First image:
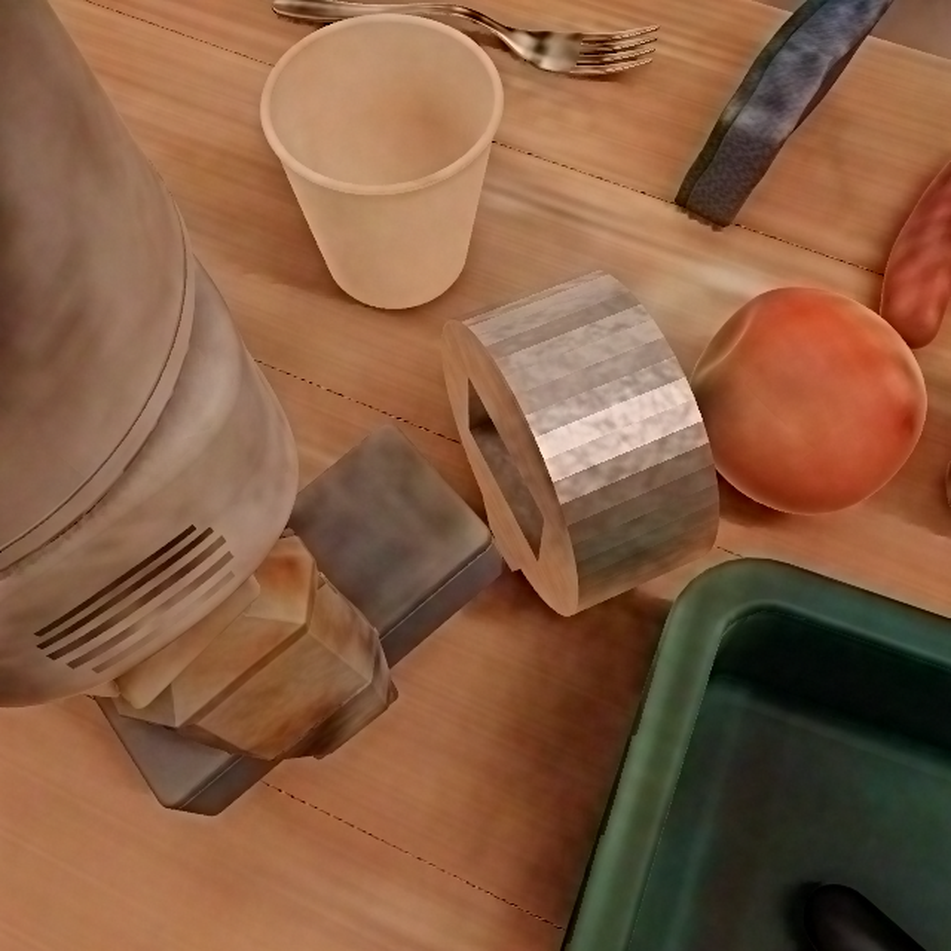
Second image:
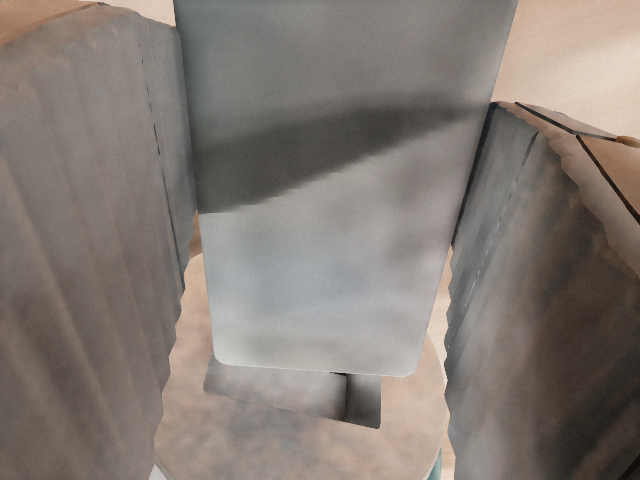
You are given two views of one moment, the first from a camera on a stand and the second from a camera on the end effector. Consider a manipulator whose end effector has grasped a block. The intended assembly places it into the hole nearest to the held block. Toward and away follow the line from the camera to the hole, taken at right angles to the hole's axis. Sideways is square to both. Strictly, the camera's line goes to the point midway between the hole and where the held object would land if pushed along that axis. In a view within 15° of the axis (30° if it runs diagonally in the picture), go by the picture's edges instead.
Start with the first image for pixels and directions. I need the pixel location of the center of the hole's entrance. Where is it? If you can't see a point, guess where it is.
(503, 470)
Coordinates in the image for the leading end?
(451, 492)
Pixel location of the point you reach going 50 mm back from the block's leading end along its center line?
(329, 593)
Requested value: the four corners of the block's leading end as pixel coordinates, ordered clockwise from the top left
(391, 418), (493, 531), (508, 565), (414, 459)
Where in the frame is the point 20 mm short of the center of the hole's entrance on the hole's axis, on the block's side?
(446, 493)
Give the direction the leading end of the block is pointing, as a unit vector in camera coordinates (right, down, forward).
[0.76, -0.63, 0.12]
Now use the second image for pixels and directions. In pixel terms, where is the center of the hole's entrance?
(300, 357)
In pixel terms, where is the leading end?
(317, 326)
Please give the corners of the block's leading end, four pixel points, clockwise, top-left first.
(239, 282), (399, 293), (411, 380), (217, 367)
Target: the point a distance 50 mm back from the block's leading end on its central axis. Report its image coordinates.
(329, 176)
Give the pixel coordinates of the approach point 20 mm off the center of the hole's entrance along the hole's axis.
(318, 326)
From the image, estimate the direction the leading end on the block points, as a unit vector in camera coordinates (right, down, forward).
[-0.06, 0.80, 0.60]
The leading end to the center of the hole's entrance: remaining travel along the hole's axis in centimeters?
1.9 cm
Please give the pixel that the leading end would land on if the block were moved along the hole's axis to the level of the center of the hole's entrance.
(300, 356)
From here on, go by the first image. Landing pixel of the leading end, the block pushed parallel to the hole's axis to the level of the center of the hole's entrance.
(503, 471)
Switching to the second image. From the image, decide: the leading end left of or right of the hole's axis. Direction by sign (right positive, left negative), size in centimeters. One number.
0.0
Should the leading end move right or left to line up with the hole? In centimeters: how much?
0.0 cm
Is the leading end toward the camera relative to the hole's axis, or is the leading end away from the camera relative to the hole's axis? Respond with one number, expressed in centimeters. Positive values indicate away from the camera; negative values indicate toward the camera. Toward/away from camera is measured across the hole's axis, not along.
0.0
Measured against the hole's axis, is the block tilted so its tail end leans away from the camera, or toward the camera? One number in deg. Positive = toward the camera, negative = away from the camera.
-5
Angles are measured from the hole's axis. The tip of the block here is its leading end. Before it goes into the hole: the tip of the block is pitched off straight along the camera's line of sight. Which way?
Toward the lens
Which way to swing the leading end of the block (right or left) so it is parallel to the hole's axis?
Left
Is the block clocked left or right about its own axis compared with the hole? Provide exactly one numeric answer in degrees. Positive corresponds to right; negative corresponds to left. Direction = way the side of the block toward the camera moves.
1
